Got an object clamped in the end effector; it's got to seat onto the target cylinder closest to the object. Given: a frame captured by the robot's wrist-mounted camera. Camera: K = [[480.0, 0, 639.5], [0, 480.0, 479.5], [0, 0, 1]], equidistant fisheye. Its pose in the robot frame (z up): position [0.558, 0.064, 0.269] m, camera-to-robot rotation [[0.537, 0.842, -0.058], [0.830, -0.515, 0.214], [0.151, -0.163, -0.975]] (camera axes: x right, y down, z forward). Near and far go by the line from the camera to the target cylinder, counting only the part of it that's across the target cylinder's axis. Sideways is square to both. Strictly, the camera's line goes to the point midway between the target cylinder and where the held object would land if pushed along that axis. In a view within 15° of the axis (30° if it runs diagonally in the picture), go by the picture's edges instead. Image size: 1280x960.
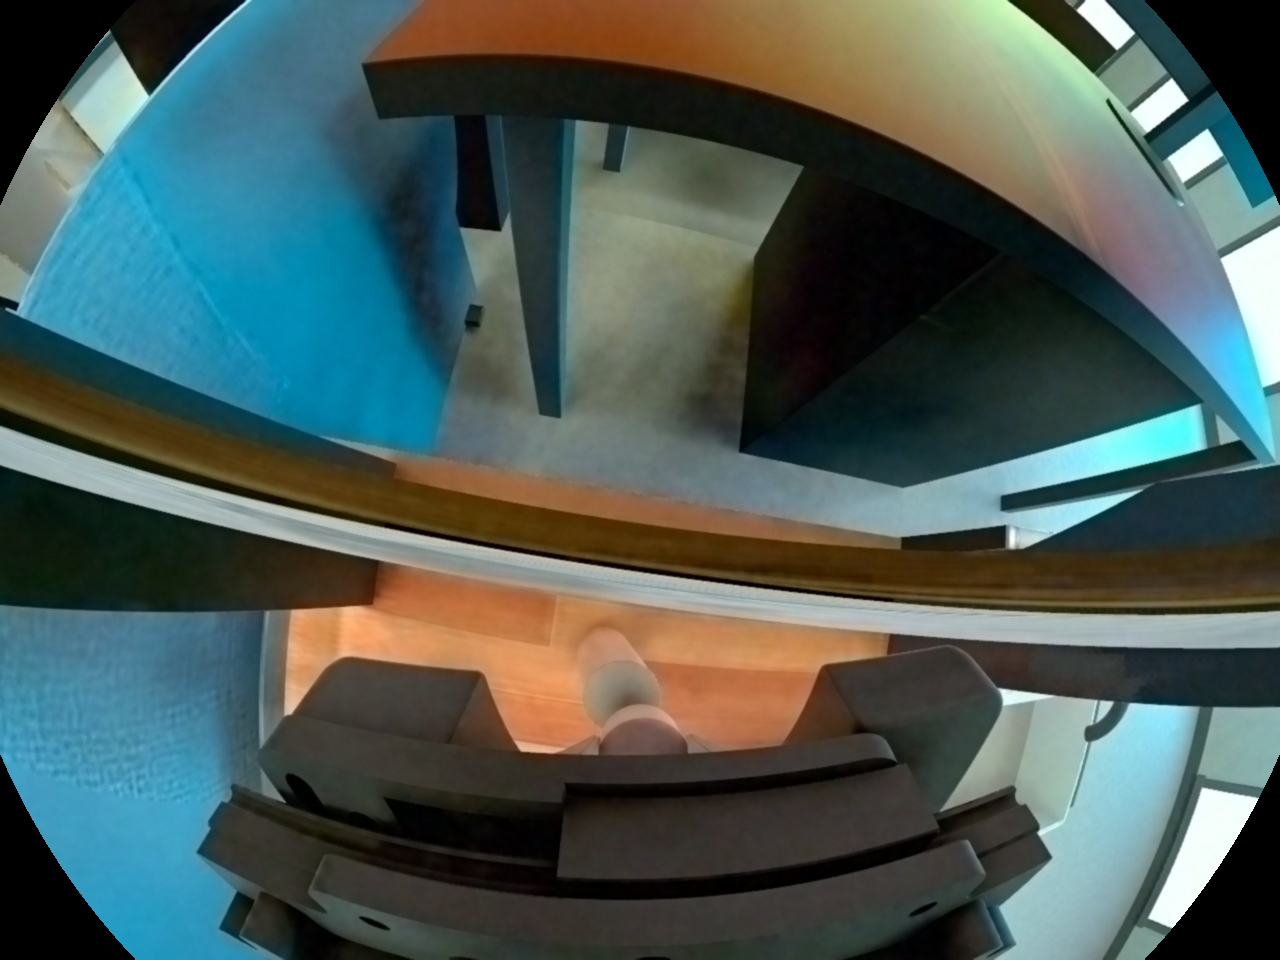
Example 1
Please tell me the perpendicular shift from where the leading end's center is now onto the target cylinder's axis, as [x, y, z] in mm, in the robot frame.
[-15.4, 3.5, 0.0]
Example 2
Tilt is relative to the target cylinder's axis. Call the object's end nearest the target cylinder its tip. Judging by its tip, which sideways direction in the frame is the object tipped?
Right
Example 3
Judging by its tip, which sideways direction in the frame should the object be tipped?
Left
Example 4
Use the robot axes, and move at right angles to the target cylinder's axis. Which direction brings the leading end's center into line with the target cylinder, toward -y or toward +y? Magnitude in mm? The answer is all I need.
+y, 4 mm
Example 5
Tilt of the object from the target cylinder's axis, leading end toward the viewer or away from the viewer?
Away
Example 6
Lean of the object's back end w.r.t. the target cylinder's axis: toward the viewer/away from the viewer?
Toward
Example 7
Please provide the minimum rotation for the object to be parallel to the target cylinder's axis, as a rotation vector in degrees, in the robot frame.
[-1, 11, 0]
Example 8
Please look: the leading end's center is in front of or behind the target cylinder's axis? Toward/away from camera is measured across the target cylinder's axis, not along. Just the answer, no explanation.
Behind
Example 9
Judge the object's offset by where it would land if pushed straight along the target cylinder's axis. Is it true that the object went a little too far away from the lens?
Yes
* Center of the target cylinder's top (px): (622, 697)
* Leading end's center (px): (640, 741)
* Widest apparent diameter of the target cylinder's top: 78 px
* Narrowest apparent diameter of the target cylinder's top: 72 px
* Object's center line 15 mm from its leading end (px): (641, 751)
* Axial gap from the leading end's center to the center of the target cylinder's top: 9 mm
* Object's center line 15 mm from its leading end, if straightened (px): (647, 757)
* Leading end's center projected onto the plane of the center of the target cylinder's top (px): (636, 733)
